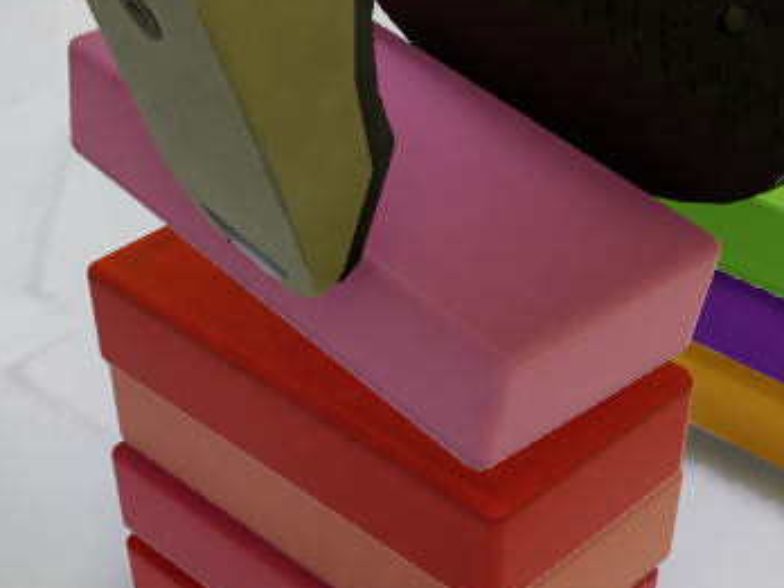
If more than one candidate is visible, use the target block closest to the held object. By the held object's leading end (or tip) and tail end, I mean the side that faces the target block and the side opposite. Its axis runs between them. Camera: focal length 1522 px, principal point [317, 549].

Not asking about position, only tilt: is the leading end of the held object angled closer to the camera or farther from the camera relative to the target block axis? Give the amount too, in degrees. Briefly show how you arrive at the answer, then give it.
Leading end at [364, 246]
10 mm back along its center line: [376, 158]
If it were straight, that would be at [362, 153]
The difference has a component of 3.9 px closer to the camera
At about 5.25 px/mm, that's 3.9 / 5.25 = 0.7 mm
Its tail end leans asin(0.7 / 10) = 4° that way, so its leading end points farther from the camera
=> Farther, 4°

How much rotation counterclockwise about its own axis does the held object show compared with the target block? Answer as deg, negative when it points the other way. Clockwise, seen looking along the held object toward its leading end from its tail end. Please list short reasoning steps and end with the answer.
Across its leading end, its midline runs from [177, 107] to [590, 413]
Matched to the target block, that would run from [170, 110] to [597, 408]
So it's rolled about 2° clockwise
=> -2

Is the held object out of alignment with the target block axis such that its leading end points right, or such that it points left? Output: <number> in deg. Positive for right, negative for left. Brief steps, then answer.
Leading end at [364, 246]
10 mm back along its center line: [376, 158]
If it were straight, that would be at [362, 153]
The difference has a component of 14.3 px right
At about 10.7 px/mm, that's 14.3 / 10.7 = 1.3 mm
Its tail end leans asin(1.3 / 10) = 7° that way, so its leading end points left
=> -7
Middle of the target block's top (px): [371, 313]
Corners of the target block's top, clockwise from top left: [76, 263], [281, 161], [706, 370], [495, 522]
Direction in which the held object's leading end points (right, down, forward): [-0.09, 0.68, 0.73]
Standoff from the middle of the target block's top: 7.7 mm
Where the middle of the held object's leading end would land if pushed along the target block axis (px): [366, 312]
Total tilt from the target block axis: 9°
